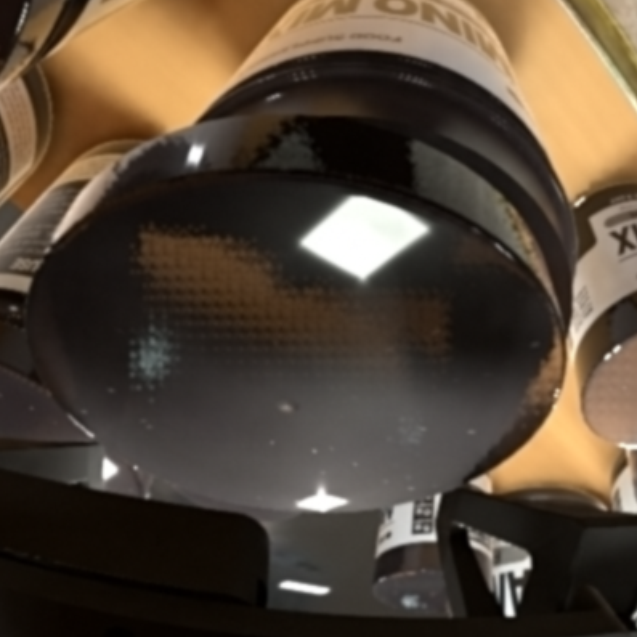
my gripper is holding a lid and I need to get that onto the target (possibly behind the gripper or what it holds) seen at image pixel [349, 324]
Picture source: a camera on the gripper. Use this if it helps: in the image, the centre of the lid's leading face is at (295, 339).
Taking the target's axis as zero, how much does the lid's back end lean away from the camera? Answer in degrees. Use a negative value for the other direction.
+5

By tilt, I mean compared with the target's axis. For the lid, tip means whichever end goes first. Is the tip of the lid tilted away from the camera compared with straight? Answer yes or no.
no

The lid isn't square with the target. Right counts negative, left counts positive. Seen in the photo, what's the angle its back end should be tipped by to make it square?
6°

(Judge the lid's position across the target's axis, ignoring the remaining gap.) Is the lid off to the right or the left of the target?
It's off to the left.

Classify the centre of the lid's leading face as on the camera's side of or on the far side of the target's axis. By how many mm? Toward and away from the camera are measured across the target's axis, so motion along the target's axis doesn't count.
Camera's side, 0.8 mm

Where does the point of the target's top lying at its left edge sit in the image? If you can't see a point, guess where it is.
(137, 278)

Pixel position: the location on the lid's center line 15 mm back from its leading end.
(289, 390)

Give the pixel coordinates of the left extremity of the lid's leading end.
(56, 304)

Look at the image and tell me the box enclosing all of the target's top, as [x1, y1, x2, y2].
[138, 116, 573, 453]

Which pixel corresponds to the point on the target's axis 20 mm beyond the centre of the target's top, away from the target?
(339, 382)

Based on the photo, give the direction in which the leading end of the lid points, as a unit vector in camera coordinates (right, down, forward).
[0.07, -0.69, 0.72]

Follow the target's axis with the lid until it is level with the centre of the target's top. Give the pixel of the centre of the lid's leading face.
(302, 312)

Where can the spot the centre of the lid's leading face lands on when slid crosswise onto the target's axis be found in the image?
(344, 352)

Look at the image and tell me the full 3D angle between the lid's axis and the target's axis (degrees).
8°
